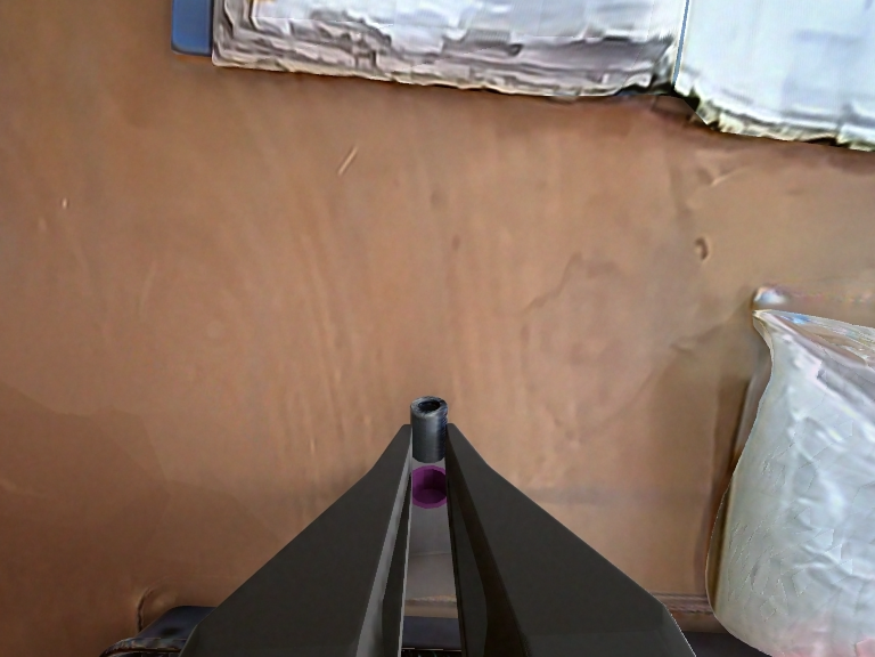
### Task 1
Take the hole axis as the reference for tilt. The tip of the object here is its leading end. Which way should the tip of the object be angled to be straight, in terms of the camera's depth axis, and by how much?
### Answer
Away from the camera, 5.4°
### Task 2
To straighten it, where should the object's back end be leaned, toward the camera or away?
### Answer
It should be leaned toward the camera.
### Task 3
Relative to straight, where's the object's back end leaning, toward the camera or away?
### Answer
It's leaning away from the camera.
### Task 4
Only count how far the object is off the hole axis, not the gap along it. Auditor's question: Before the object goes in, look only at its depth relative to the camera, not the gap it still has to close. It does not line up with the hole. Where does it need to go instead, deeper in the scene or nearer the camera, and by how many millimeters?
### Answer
Deeper in the scene, 3.8 mm
